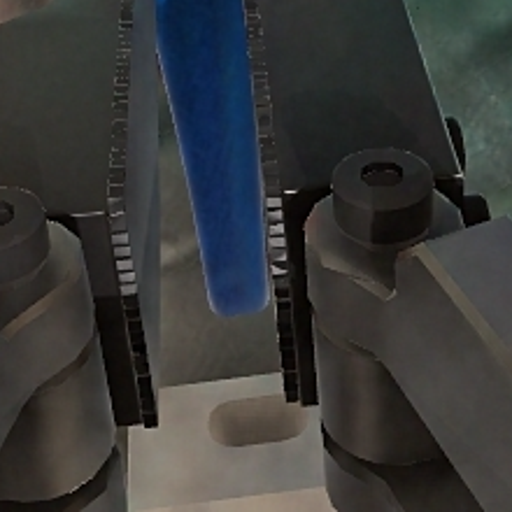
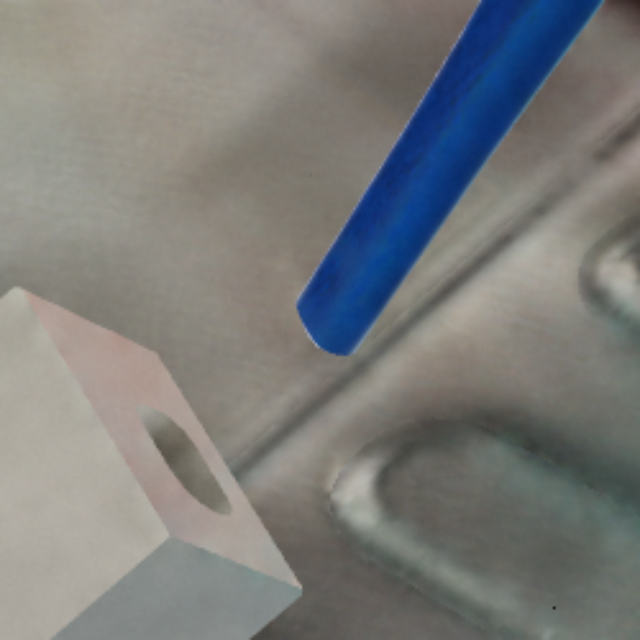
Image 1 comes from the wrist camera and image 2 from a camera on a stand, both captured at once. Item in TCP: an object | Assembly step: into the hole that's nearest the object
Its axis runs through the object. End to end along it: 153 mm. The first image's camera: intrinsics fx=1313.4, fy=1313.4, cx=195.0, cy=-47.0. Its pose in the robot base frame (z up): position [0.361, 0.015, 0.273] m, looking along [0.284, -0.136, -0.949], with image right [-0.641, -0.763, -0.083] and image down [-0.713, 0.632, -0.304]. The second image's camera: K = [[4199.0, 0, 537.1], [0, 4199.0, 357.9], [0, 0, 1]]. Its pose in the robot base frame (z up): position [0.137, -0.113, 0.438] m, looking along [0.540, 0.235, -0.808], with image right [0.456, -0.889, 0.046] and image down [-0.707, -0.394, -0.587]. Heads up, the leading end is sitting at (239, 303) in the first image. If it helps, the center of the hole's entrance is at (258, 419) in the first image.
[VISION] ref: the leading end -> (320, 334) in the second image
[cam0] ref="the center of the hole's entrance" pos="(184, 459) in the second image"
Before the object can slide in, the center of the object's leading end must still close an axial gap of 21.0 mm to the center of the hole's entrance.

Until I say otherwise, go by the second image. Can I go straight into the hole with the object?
No. Swing the object's tail end 13.1° down in the image and 24.2° away from the camera, pivoting on its leading end. Then guide it straight in.
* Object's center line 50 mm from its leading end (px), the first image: (210, 88)
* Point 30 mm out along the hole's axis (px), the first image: (234, 247)
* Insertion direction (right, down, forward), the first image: [0.13, 0.95, 0.28]
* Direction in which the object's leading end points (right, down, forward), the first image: [0.10, 0.71, 0.69]
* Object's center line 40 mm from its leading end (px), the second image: (489, 73)
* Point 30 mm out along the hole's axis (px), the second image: (386, 285)
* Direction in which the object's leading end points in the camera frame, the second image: [-0.46, 0.67, 0.58]
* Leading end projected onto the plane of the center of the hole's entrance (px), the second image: (179, 455)
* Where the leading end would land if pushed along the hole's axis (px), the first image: (256, 422)
